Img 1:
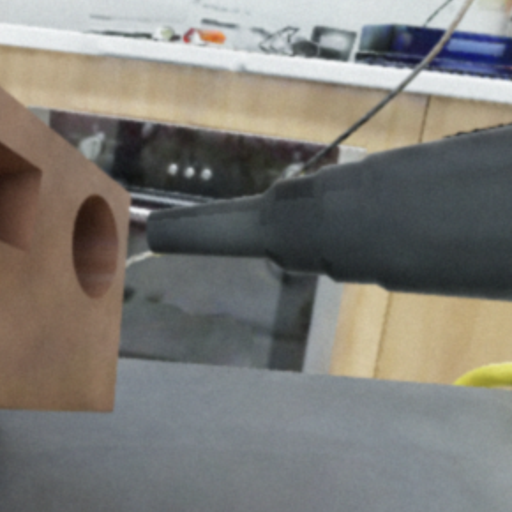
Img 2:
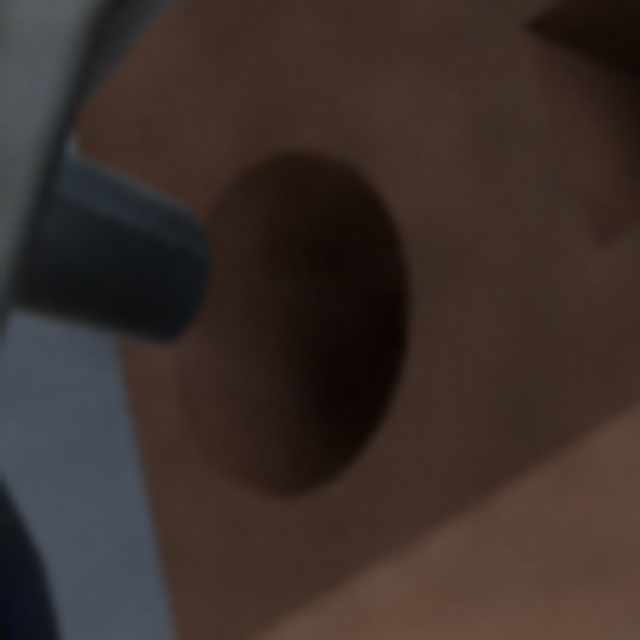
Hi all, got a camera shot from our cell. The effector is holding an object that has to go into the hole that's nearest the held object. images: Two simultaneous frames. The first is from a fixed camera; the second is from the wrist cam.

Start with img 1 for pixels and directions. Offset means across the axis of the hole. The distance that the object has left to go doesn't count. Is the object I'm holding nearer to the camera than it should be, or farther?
It's nearer than it should be.

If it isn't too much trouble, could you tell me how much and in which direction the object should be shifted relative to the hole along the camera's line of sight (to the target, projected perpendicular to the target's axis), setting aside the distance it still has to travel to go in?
1.9 mm away from the camera

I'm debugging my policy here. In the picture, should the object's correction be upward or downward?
Downward
